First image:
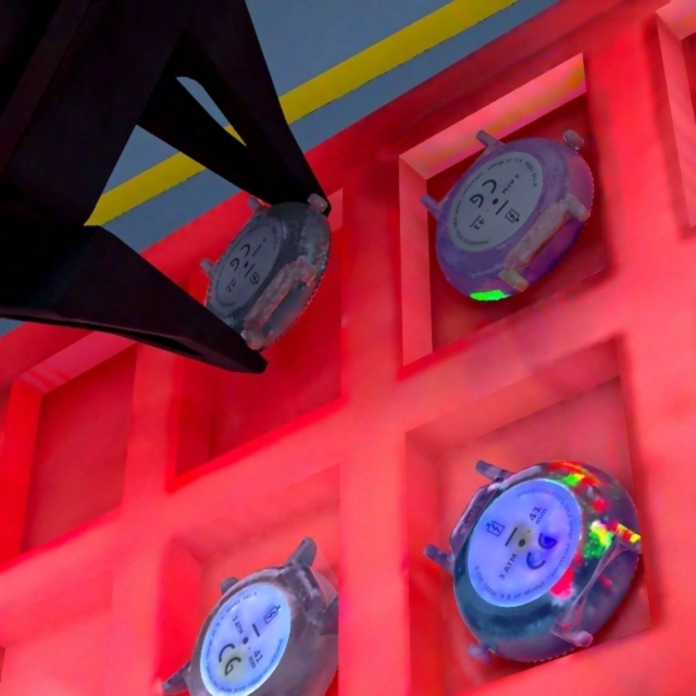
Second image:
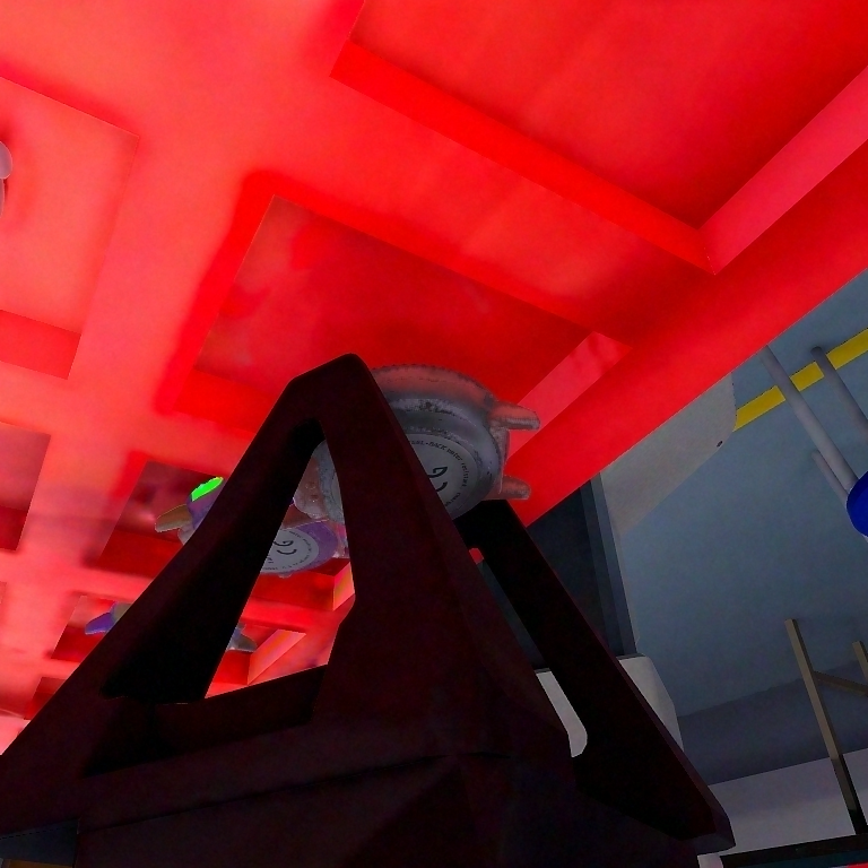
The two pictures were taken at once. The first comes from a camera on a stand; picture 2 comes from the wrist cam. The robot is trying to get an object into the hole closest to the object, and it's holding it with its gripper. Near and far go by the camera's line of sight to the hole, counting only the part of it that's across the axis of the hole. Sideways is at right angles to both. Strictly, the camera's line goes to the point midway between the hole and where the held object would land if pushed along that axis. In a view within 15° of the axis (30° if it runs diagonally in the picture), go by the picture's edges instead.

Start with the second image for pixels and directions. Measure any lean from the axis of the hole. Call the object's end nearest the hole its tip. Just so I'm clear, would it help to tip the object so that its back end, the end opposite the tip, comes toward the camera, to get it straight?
No
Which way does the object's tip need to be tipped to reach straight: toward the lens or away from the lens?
Toward the lens, by 6°.
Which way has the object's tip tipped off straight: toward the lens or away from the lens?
Away from the lens, by 6°.
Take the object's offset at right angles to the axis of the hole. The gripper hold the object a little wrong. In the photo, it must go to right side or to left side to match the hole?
Left side
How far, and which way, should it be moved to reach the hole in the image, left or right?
0.6 mm left
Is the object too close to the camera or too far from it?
Too far
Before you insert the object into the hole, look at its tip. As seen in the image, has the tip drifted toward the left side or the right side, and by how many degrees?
The left side, 6 degrees
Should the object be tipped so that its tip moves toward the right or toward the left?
Its tip should move toward the right.
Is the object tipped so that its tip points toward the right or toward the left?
Its tip points toward the left.
